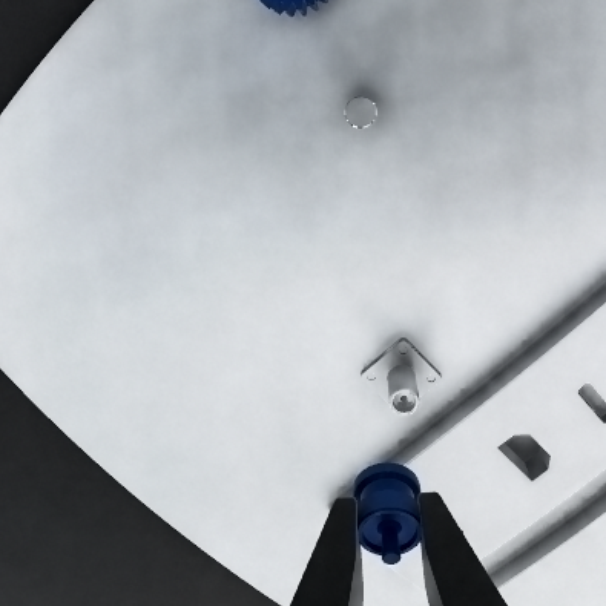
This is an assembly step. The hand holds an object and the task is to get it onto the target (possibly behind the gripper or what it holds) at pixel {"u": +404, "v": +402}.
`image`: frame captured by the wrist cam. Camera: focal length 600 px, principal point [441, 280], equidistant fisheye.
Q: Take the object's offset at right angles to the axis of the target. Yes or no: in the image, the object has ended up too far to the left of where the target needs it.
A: Yes

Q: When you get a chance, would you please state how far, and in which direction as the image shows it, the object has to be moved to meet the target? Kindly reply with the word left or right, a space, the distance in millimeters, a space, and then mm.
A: right 6.1 mm
